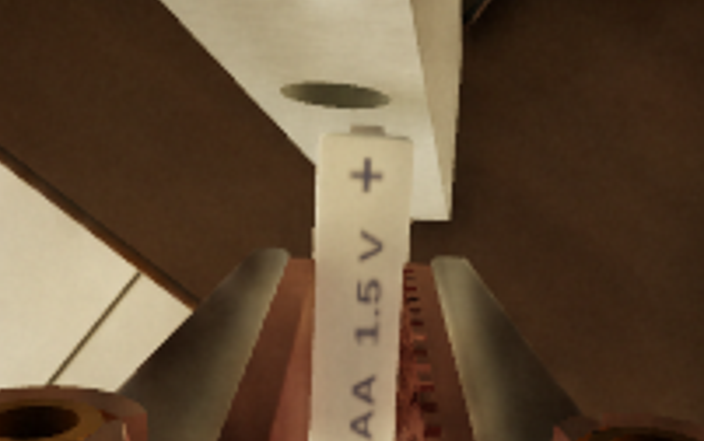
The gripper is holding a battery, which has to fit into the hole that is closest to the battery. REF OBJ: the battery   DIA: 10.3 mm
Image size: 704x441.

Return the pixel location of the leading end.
(367, 125)
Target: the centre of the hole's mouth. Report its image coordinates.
(335, 96)
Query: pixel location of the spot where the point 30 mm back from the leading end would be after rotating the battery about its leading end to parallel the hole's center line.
(349, 403)
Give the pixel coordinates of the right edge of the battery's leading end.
(415, 128)
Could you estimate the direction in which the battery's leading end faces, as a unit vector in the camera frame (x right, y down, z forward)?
[0.06, -0.98, -0.20]
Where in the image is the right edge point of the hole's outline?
(391, 100)
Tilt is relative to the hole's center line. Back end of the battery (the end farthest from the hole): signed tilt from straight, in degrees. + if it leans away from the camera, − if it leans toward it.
8°
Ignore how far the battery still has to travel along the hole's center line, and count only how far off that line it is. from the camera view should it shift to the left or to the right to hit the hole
to the left
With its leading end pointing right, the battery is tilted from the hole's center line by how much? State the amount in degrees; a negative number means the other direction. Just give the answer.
-1
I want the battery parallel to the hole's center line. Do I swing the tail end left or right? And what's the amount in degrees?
Left, 1°
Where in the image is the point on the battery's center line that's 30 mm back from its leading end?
(353, 397)
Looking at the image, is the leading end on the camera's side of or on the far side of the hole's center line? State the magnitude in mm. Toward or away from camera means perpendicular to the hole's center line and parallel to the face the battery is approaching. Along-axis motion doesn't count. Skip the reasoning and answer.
Camera's side, 1.0 mm
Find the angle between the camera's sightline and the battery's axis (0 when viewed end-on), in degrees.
87°
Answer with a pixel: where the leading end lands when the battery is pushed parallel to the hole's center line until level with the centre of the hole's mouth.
(369, 97)
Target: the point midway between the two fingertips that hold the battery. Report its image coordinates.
(356, 349)
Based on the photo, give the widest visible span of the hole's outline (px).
112 px
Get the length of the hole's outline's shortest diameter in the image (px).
25 px
